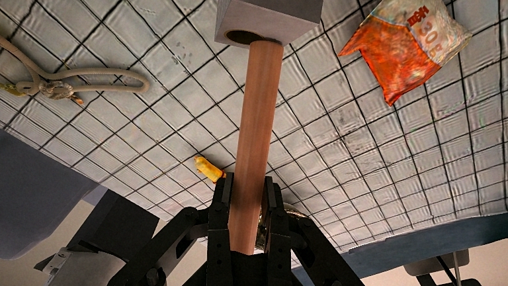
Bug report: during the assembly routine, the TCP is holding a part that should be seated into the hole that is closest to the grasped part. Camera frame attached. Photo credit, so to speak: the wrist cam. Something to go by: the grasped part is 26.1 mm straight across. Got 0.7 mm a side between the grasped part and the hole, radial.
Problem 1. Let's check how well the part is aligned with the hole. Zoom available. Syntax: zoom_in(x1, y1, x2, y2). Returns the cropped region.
zoom_in(170, 0, 350, 180)
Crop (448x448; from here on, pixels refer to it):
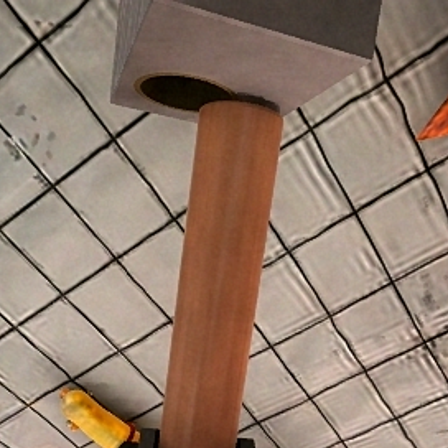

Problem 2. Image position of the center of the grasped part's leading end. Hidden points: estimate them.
(241,113)

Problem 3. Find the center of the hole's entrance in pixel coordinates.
(186,94)

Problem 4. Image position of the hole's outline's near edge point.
(186,76)

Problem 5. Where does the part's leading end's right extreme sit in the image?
(283,119)

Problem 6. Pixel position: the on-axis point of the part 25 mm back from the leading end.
(230,197)

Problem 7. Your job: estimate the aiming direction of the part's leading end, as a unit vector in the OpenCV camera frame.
[0.13, -0.98, -0.17]

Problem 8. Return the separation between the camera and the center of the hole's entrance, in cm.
17.6 cm

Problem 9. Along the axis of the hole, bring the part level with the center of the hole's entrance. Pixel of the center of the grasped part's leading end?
(242,108)

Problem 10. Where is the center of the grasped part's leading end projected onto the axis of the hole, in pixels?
(186,100)

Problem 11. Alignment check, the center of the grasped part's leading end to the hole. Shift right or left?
left

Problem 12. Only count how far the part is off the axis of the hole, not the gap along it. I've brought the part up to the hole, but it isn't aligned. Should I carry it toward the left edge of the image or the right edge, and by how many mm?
The left edge, 17.2 mm

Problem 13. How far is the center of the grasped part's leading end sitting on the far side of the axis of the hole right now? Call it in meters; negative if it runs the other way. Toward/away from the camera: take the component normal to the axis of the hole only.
0.0044

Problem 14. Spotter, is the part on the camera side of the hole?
No

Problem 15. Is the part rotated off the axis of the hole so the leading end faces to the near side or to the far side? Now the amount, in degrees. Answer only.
3 deg to the near side

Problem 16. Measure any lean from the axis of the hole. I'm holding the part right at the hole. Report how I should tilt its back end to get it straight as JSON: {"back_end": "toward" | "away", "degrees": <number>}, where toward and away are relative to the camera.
{"back_end": "toward", "degrees": 3}

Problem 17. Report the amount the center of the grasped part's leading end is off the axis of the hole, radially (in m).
0.0177
